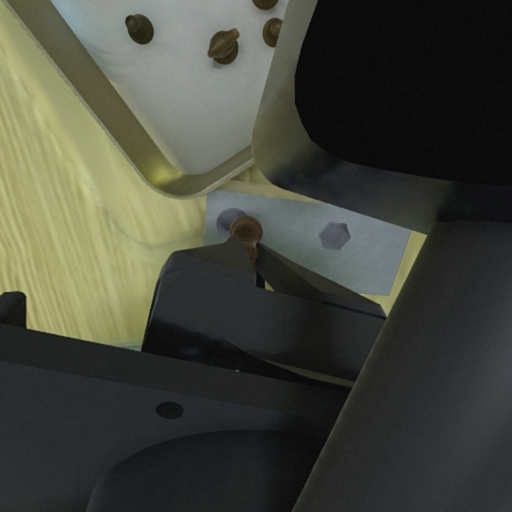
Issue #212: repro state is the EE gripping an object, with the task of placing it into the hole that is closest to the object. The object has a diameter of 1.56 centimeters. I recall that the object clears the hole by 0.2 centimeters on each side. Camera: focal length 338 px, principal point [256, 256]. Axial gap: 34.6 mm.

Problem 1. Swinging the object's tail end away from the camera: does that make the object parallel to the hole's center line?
No
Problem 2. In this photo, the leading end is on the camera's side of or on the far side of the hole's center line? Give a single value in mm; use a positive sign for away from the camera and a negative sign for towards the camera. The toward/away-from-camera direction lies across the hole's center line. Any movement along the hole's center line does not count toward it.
-9
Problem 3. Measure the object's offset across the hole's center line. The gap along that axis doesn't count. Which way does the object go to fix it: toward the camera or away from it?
Away from the camera, 9 mm.
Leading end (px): [246, 229]
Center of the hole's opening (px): [233, 224]
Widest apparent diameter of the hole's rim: 34 px
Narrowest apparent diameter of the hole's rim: 32 px
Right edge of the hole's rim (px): [250, 224]
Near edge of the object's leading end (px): [246, 215]
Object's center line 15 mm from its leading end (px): [246, 246]
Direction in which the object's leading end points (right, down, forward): [-0.02, -0.53, 0.84]
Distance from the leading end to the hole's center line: 12 mm
